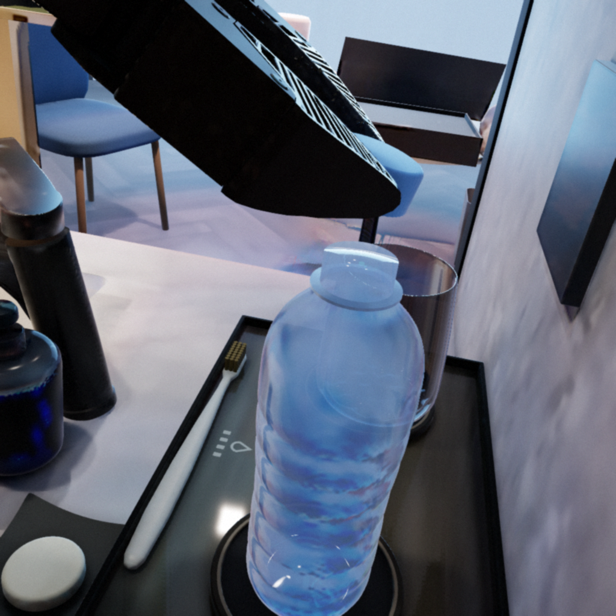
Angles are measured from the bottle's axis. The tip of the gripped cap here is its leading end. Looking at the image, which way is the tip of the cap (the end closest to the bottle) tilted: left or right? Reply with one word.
left

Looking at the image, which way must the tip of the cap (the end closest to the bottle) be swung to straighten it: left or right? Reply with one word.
right

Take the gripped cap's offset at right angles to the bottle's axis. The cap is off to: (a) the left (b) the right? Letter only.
a

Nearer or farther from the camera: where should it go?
farther

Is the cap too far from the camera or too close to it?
Too close to the camera, by 2 mm.
